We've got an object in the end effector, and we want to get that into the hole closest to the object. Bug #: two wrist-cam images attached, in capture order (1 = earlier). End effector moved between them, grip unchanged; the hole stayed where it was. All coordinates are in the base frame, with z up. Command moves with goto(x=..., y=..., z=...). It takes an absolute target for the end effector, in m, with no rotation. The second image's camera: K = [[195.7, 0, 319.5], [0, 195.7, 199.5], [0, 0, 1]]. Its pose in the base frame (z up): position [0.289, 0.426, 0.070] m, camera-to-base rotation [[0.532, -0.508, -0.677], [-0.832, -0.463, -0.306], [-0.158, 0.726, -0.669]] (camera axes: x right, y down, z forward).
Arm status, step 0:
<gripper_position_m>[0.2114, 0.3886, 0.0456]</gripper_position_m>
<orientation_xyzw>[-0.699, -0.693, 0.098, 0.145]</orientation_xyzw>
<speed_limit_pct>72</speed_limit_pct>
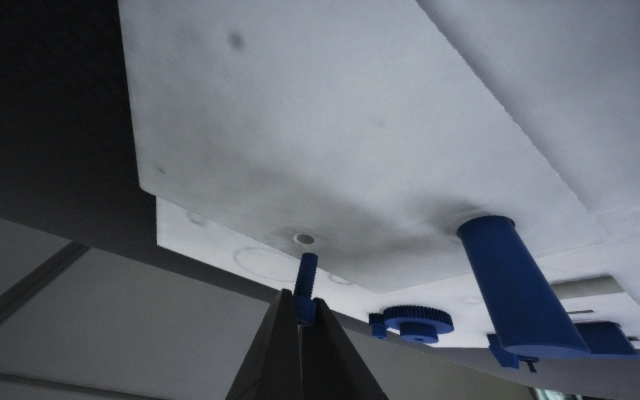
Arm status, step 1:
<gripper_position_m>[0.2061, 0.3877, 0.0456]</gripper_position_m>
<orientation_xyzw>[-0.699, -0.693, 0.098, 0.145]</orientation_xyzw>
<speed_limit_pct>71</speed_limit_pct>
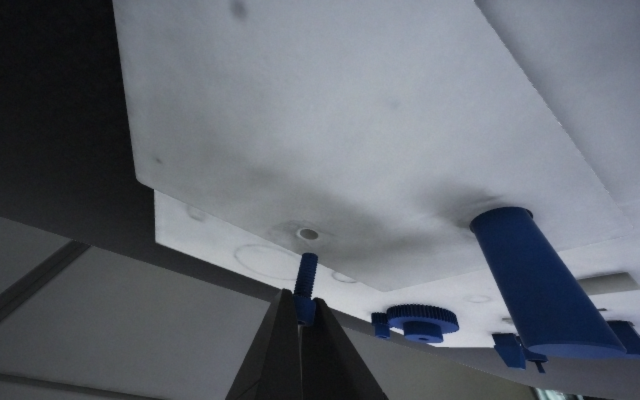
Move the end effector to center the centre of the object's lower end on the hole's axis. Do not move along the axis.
goto(x=0.2119, y=0.3935, z=0.0456)
